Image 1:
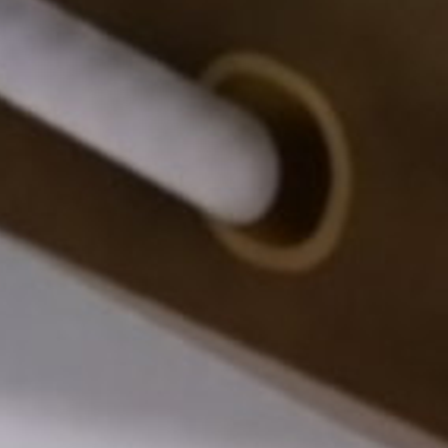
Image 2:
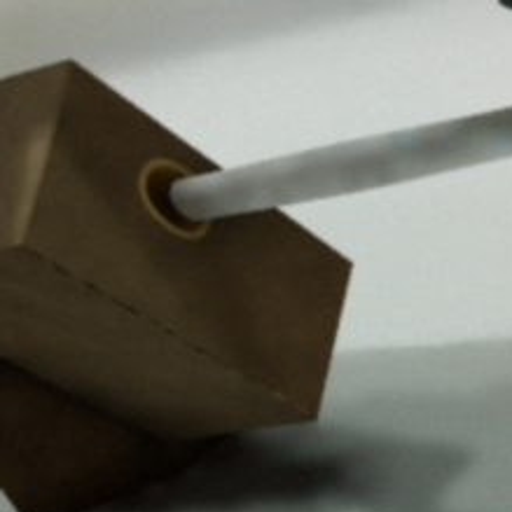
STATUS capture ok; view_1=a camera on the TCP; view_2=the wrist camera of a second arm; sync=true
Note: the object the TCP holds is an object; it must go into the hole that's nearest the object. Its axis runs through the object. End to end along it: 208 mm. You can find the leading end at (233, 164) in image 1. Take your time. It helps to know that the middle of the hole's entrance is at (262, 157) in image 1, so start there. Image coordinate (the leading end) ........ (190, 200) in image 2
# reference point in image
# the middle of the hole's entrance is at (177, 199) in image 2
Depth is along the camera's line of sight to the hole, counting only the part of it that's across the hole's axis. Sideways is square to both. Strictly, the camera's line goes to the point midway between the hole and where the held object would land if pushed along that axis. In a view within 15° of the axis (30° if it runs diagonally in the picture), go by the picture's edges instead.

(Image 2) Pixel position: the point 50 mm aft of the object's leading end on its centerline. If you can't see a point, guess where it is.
(377, 159)
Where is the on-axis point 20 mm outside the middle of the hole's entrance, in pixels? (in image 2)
(248, 183)
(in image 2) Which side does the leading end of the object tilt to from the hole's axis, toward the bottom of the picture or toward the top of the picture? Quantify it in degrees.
0°
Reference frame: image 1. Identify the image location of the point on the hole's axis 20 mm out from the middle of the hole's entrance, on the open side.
(43, 36)
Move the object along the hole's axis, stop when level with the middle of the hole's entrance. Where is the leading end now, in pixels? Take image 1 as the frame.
(238, 167)
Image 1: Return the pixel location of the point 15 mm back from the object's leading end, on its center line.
(69, 74)
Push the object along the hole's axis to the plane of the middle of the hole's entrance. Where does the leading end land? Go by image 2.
(188, 200)
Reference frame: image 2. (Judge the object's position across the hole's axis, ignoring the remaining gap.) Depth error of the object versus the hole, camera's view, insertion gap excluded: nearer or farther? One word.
farther
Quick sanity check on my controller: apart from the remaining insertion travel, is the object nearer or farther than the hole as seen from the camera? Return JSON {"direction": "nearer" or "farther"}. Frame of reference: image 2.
{"direction": "farther"}
